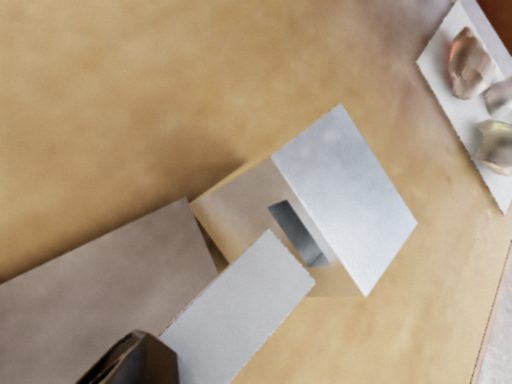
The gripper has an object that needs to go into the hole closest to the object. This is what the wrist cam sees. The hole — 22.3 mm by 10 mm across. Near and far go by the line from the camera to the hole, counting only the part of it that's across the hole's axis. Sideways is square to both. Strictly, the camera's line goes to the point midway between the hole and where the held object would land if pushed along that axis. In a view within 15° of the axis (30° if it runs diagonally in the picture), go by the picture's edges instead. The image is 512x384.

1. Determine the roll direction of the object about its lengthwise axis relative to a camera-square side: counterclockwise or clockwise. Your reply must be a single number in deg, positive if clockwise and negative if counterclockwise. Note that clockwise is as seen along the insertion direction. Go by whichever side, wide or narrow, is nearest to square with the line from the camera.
7
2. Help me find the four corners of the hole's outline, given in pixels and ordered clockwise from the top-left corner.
[266, 207], [286, 199], [331, 264], [308, 267]
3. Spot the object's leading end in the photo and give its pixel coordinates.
[288, 256]
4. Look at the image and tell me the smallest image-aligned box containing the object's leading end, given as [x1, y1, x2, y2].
[260, 226, 318, 283]
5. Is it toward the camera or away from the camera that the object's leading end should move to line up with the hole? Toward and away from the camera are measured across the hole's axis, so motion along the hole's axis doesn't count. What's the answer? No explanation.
toward
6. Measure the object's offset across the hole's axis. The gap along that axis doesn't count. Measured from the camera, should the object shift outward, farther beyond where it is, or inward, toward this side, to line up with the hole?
Inward
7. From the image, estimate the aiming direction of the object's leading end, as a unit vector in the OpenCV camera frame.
[0.68, -0.59, 0.43]
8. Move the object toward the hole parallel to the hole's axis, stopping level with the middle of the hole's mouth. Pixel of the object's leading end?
[297, 246]
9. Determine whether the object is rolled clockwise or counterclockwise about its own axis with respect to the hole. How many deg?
13° counterclockwise
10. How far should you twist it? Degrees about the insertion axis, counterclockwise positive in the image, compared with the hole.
-13
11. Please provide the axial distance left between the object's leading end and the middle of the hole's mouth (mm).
4.7
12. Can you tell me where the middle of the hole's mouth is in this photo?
[298, 235]
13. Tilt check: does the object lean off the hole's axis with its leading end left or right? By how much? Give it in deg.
0°
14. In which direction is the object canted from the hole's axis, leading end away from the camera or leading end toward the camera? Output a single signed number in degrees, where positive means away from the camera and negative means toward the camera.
-9
